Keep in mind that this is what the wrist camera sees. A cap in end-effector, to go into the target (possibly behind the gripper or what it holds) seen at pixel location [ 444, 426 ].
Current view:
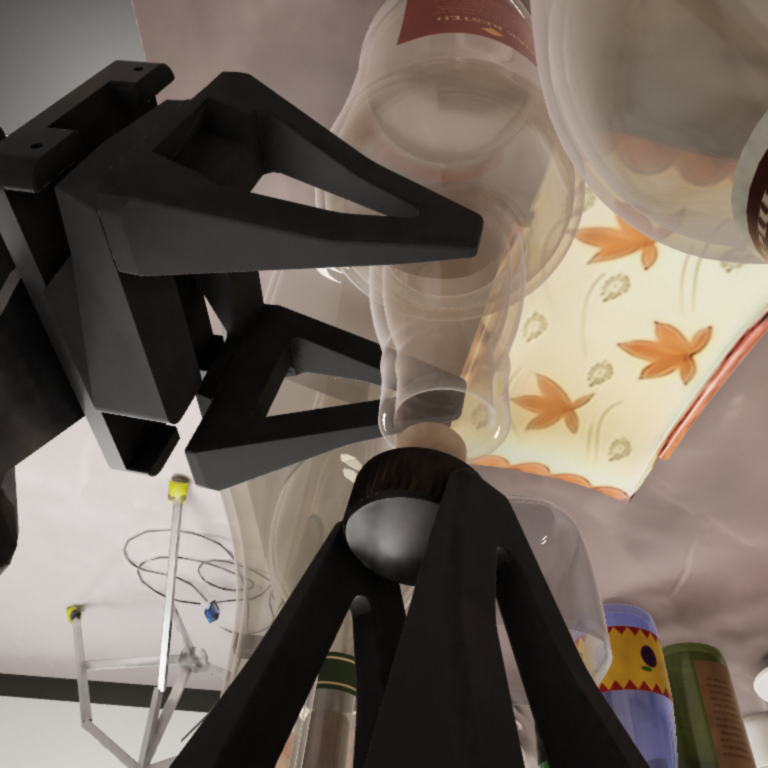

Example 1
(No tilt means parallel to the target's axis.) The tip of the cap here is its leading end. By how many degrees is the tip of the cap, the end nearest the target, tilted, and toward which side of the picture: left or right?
6° to the right

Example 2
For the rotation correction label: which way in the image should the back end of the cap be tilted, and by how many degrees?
Right, 6°

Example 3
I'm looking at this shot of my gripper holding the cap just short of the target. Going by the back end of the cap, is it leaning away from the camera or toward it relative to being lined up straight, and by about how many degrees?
Toward the camera, 6°

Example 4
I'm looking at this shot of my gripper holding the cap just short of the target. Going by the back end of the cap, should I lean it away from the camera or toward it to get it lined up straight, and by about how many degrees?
Away from the camera, 6°

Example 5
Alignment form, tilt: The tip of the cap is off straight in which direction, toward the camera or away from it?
The tip is off straight by 6° away from the camera.

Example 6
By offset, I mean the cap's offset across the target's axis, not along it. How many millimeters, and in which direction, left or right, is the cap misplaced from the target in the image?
2.5 mm, left

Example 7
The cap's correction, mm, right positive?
2.5 mm

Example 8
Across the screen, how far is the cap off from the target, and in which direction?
2.5 mm to the left
